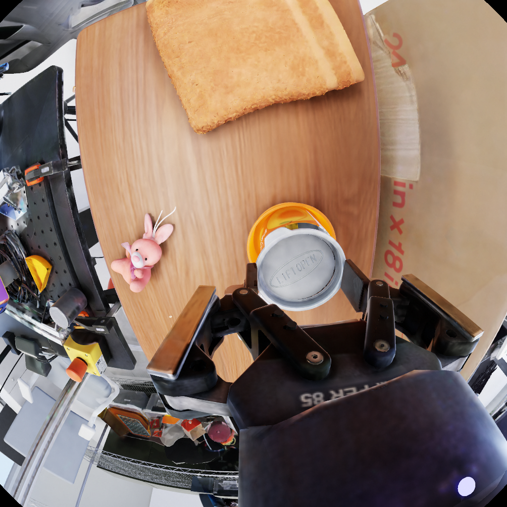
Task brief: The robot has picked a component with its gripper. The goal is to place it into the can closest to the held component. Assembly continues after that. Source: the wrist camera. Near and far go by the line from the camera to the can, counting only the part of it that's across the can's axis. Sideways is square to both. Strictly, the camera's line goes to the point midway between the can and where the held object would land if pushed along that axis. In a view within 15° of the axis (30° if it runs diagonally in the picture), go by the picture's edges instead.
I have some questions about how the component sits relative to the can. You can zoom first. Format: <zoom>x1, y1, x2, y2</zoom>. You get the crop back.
<zoom>240, 190, 390, 340</zoom>
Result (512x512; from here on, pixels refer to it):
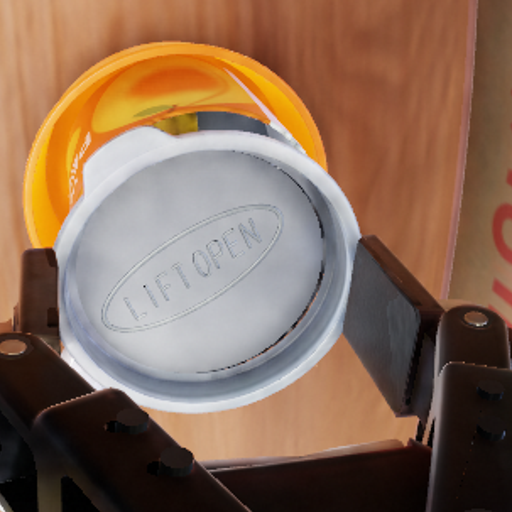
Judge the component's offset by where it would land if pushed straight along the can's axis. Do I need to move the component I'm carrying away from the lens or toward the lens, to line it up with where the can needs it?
I need to move it away from the lens.
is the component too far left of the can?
yes
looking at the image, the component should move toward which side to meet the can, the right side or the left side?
the right side
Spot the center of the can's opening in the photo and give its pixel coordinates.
(201, 229)
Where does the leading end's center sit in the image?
(202, 266)
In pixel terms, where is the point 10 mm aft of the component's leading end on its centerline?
(211, 289)
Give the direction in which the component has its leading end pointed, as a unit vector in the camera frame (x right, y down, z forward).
[-0.01, -0.42, 0.91]
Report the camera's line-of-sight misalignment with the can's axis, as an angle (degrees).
27.2°
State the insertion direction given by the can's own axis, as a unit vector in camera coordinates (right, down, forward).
[-0.01, -0.40, 0.91]
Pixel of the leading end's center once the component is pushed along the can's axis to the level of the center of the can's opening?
(182, 214)
